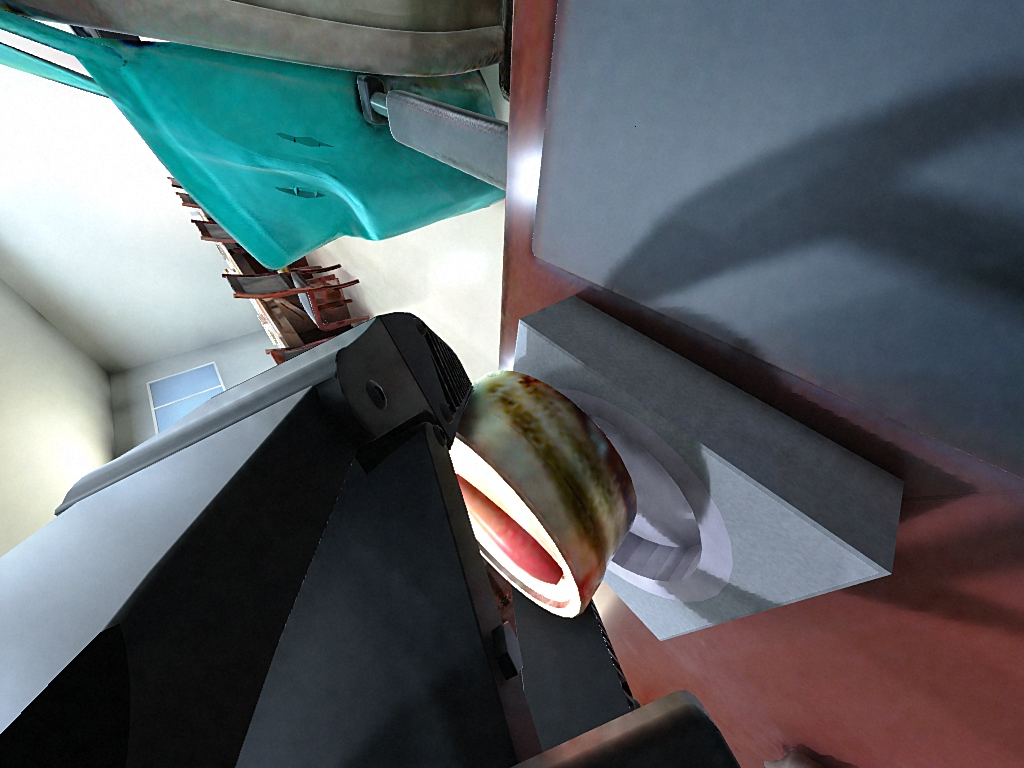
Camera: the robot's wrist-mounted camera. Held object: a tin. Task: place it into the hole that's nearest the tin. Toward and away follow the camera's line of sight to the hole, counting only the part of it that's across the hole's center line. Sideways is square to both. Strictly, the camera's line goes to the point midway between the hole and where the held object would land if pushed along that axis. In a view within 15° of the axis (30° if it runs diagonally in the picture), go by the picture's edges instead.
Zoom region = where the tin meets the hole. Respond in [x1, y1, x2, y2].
[400, 230, 920, 750]
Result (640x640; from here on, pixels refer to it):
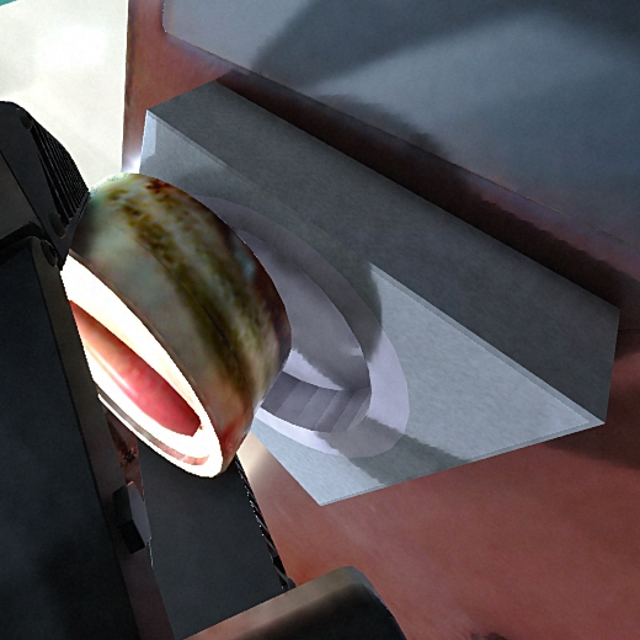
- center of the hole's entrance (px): (241, 324)
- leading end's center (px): (173, 278)
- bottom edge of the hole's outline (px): (337, 432)
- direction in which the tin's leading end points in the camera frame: [0.67, -0.50, 0.55]
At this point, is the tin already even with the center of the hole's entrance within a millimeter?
no
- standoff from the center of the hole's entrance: 12.2 mm
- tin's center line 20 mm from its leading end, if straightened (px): (126, 316)
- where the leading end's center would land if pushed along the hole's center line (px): (199, 258)
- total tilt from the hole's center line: 6°
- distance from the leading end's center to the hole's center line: 25.6 mm
